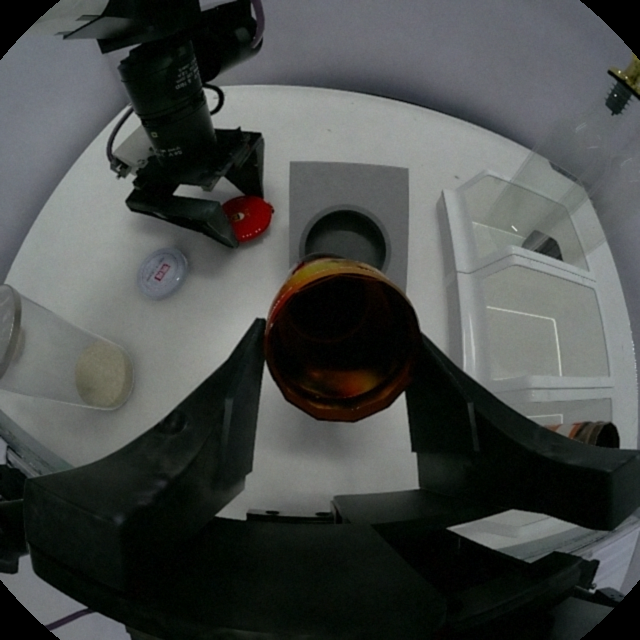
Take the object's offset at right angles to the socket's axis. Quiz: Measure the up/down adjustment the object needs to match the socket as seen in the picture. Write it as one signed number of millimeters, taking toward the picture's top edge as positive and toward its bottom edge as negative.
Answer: +33.8 mm

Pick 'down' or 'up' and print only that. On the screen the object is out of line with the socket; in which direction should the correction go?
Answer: up

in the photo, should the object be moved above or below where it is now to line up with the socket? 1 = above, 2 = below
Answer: 1

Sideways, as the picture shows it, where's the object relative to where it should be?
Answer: Too far left
